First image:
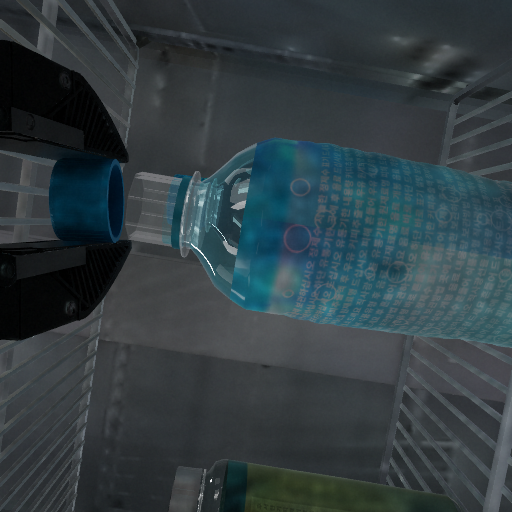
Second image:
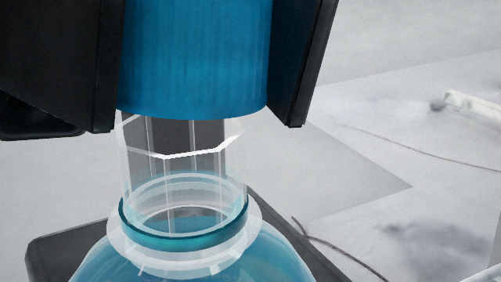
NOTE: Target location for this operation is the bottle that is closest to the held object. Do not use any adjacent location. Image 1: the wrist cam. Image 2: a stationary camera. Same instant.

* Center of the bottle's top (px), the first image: (135, 205)
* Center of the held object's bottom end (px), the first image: (116, 201)
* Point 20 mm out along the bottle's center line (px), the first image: (81, 196)
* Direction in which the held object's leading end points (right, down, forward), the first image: [1.00, 0.02, 0.10]
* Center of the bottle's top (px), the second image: (179, 128)
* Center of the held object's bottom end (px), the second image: (181, 95)
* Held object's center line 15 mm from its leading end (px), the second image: (185, 12)
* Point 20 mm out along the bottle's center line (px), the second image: (172, 26)
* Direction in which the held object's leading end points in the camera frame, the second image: [-0.08, 0.95, 0.31]
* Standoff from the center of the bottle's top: 7.9 mm
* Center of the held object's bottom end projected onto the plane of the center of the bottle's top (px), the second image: (184, 134)
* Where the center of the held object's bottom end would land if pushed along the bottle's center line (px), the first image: (137, 205)

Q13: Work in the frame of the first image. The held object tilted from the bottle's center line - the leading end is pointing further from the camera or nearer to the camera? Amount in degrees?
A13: Further, 4°

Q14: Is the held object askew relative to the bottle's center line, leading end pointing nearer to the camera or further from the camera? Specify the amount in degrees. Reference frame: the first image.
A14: Further, 4°

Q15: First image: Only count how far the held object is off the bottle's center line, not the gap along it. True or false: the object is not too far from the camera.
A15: False

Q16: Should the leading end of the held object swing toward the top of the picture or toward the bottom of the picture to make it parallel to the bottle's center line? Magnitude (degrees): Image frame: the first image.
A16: Down, 8°

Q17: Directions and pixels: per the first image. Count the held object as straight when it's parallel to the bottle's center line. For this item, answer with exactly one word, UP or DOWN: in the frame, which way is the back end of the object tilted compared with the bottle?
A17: DOWN

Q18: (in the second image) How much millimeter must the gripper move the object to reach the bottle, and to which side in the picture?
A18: 0.9 mm to the left

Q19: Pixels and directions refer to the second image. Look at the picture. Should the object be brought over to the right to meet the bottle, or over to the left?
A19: left
